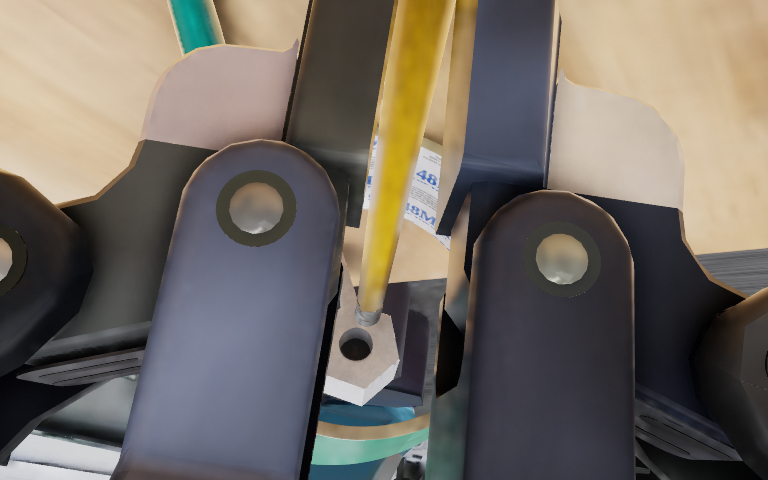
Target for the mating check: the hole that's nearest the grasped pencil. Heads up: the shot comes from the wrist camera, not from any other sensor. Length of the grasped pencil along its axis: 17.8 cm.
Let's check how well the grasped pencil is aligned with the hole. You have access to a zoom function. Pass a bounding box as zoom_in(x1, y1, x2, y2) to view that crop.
zoom_in(280, 240, 410, 370)
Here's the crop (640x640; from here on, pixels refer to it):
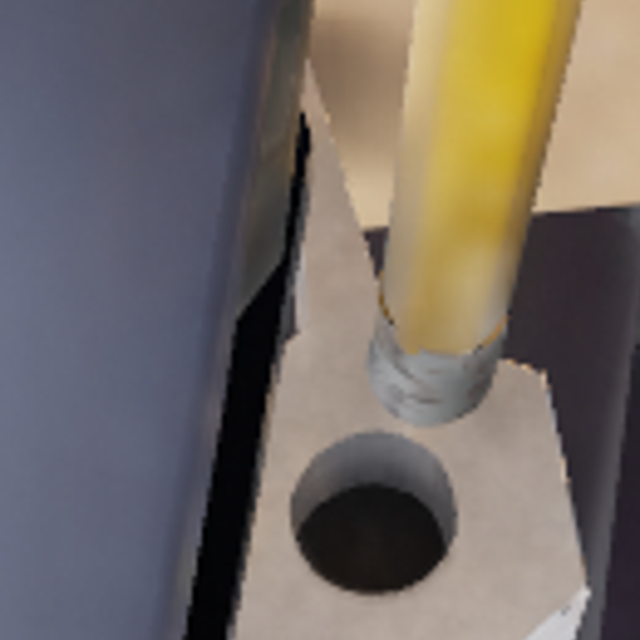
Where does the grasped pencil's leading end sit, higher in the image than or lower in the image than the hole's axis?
lower
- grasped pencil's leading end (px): [430, 365]
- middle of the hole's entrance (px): [375, 513]
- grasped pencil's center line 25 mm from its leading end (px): [454, 235]
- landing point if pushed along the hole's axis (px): [408, 542]
